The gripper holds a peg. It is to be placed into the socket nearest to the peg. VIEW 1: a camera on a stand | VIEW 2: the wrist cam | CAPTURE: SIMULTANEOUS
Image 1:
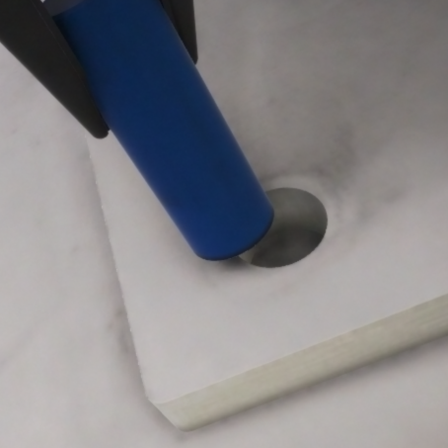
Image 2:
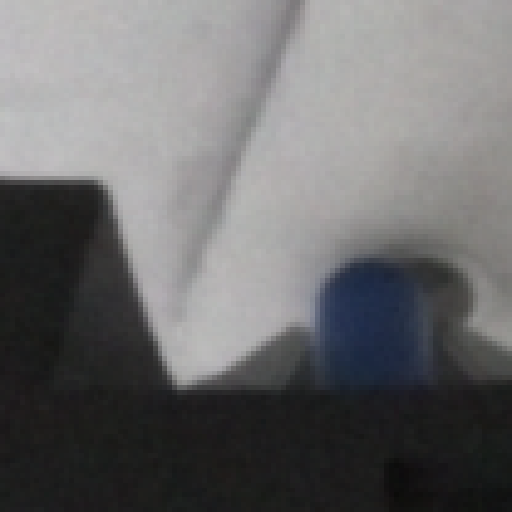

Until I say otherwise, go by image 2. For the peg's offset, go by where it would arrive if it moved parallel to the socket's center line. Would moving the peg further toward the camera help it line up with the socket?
No
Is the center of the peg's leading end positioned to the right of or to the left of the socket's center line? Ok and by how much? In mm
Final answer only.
left, 6.6 mm
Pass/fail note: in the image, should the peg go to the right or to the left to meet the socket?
To the right
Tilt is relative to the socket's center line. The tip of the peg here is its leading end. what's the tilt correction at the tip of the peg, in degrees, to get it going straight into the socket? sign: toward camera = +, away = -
+14°
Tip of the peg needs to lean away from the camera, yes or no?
No
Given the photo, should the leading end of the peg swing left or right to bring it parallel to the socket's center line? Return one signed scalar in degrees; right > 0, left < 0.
1
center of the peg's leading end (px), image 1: [232, 228]
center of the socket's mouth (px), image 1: [276, 225]
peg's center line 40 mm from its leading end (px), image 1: [116, 39]
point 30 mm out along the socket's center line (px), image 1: [228, 108]
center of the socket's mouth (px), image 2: [416, 303]
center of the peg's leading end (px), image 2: [371, 307]
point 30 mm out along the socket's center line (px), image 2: [425, 437]
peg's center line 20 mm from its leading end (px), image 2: [373, 366]
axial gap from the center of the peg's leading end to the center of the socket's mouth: 4.1 mm
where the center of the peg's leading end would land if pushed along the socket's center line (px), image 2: [370, 290]
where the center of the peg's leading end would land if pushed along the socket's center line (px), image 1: [238, 241]
